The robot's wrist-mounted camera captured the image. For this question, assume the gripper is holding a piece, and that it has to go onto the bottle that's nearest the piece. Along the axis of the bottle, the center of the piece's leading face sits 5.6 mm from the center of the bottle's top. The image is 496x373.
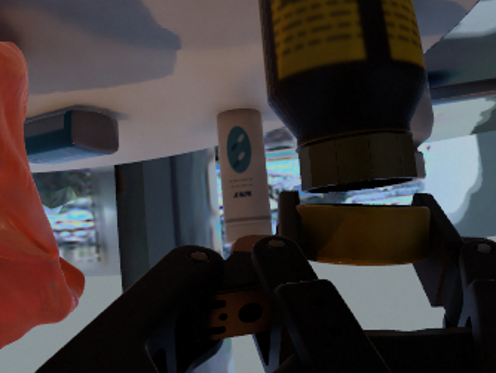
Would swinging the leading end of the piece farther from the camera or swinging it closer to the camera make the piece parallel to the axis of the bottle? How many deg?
4 degrees farther

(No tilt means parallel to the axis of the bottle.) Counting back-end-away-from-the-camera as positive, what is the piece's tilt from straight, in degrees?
4 degrees

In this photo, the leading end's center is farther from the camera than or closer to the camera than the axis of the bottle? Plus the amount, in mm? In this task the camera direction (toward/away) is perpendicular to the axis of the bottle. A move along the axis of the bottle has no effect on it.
Unclear from this view: somewhere between 11.0 mm closer and 13.0 mm farther. A closer look or another angle would help.

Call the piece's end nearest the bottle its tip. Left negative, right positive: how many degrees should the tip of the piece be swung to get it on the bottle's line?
-9°

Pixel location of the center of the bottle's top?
(360,186)

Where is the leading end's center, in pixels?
(362,204)

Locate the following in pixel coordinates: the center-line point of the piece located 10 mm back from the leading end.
(361,236)

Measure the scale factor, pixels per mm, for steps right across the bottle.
3.2

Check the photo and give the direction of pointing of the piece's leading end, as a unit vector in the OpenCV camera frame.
[0.05, -0.99, 0.14]

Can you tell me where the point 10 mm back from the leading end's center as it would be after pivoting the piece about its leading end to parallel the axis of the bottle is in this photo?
(366,236)

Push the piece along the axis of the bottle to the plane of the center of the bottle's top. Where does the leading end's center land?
(360,186)

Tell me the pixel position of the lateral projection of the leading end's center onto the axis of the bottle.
(362,204)

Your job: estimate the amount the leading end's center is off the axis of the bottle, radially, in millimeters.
0.2
